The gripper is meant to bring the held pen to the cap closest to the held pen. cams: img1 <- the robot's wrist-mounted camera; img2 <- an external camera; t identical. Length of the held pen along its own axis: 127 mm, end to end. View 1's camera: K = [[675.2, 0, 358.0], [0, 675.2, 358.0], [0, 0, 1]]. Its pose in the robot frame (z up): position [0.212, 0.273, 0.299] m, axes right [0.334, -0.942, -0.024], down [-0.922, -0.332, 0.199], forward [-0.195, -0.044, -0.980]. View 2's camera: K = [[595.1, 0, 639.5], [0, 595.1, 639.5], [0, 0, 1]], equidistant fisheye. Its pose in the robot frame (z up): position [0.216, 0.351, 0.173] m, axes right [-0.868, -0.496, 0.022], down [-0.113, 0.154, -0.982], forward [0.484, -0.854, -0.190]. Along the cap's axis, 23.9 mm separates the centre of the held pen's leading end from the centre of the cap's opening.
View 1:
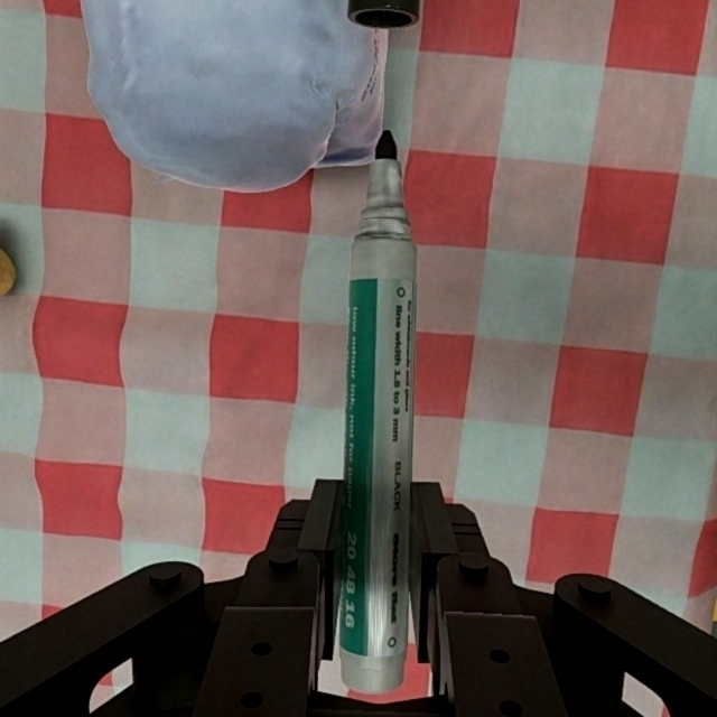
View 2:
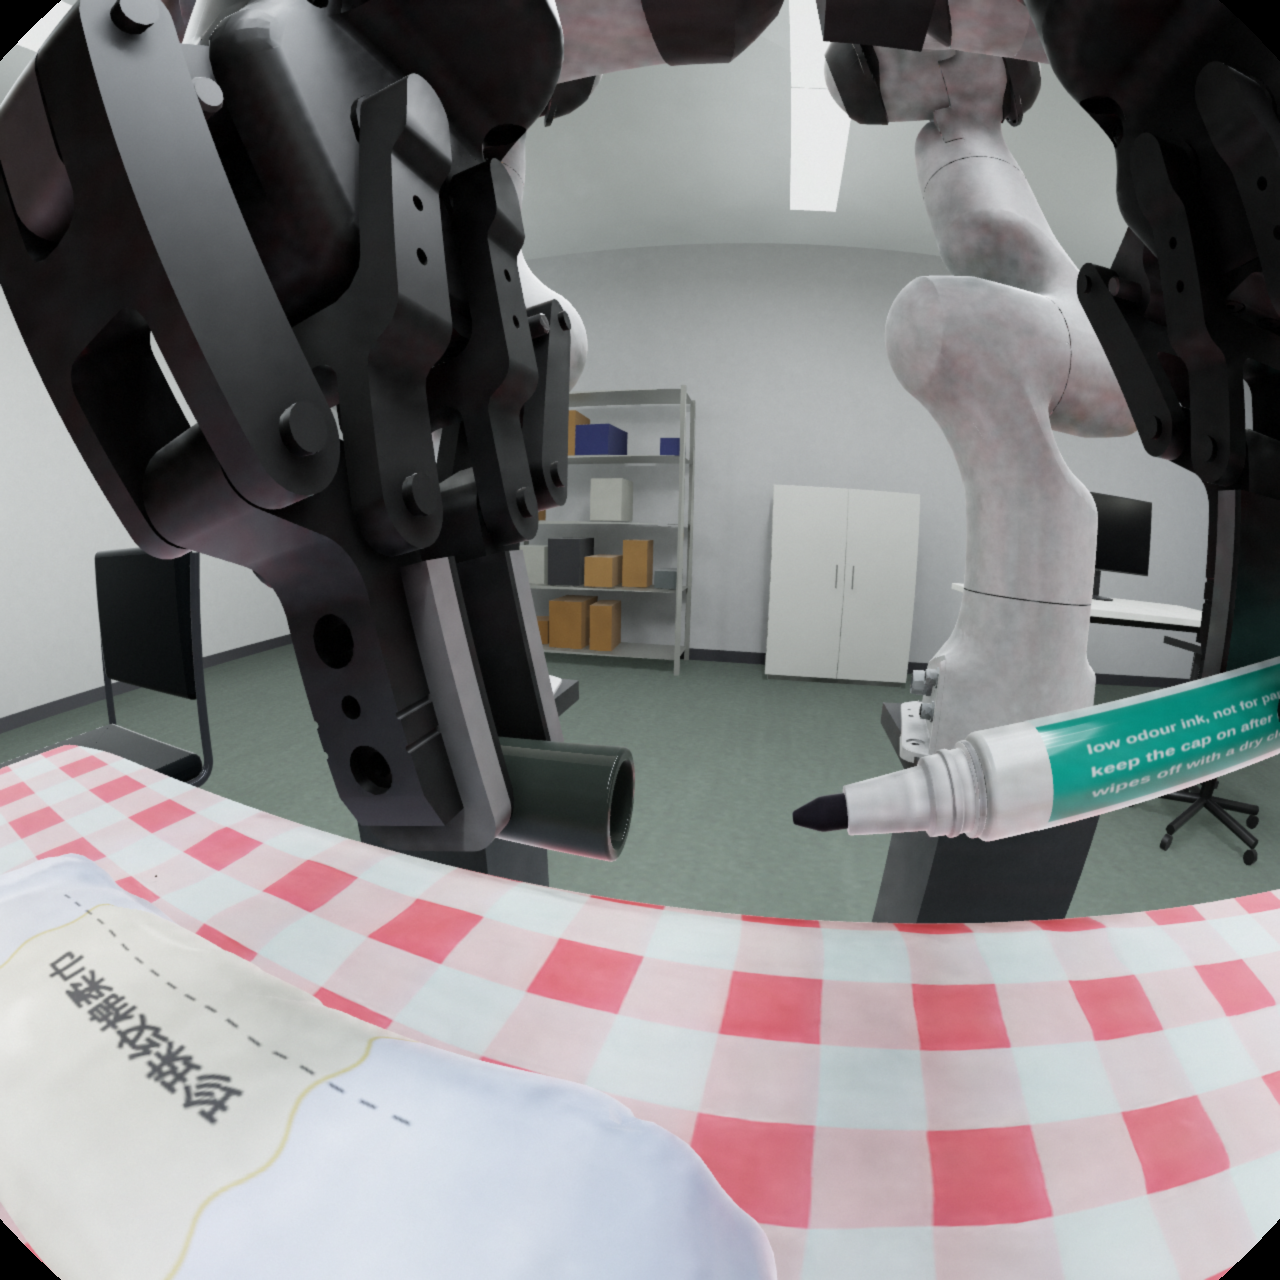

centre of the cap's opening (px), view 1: (383, 19)
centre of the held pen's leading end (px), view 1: (386, 130)
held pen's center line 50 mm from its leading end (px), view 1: (381, 345)
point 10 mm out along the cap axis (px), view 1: (381, 66)
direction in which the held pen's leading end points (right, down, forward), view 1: [0.03, -1.00, 0.02]
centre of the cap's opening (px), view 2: (622, 804)
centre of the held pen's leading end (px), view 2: (792, 818)
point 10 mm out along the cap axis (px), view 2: (692, 813)
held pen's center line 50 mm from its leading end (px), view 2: (1112, 755)
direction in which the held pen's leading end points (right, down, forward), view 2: [-0.96, 0.15, 0.23]
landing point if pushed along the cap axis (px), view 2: (625, 801)
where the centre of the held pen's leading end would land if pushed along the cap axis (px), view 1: (392, 19)
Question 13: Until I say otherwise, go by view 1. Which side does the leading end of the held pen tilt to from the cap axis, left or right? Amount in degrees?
left, 1°
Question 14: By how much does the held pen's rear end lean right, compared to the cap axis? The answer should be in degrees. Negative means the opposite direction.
+1
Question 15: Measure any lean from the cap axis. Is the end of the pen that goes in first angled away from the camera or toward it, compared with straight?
away
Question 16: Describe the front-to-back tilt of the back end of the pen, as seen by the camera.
Leaning toward the camera
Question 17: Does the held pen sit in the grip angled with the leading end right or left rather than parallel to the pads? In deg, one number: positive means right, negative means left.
0
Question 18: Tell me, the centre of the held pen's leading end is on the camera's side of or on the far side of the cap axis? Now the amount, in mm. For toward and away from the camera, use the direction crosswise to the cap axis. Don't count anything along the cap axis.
far side, 0.4 mm
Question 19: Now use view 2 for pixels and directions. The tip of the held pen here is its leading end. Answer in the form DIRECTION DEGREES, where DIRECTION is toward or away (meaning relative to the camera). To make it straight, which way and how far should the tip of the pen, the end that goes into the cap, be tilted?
toward 5
